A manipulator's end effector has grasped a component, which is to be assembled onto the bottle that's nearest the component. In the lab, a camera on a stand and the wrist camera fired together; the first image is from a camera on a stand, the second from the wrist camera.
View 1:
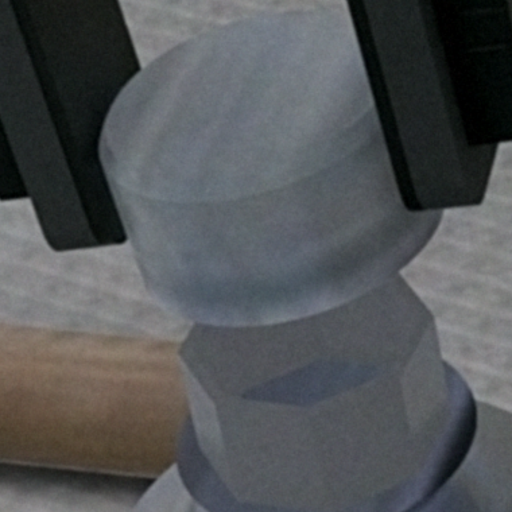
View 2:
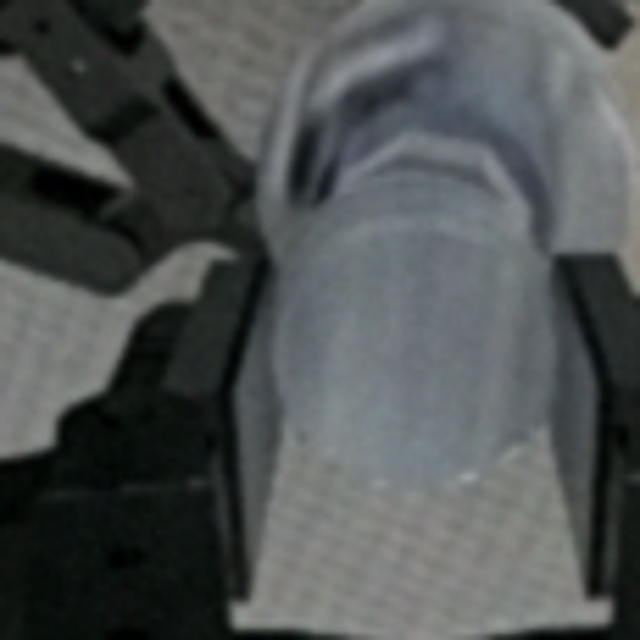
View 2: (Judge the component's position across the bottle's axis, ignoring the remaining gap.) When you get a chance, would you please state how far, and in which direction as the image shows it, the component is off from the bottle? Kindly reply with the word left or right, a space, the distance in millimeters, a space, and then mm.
right 1 mm
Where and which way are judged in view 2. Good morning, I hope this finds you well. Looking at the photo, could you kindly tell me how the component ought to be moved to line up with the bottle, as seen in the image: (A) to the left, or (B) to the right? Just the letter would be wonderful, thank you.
A
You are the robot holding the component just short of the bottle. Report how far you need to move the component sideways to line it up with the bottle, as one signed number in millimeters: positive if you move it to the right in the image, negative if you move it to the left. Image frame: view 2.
-1 mm
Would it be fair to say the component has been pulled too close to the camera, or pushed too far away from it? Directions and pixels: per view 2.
pushed
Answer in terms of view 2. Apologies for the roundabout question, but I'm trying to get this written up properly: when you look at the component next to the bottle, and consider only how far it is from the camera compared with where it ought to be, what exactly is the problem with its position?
It's too far from the camera
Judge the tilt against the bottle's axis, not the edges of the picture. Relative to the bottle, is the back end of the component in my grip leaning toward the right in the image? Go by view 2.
Yes
